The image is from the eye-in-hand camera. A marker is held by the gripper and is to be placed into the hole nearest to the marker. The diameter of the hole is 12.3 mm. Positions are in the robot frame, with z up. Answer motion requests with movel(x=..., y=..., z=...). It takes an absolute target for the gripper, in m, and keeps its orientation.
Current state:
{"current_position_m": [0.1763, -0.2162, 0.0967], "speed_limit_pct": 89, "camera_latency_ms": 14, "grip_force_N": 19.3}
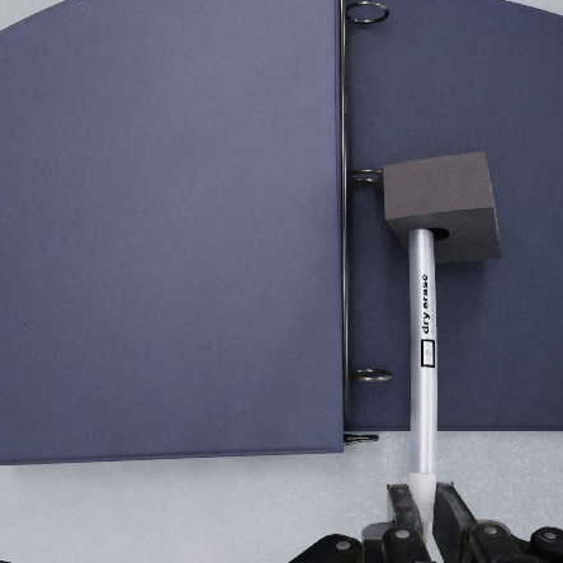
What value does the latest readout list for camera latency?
14 ms

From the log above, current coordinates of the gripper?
[0.1763, -0.2162, 0.0967]
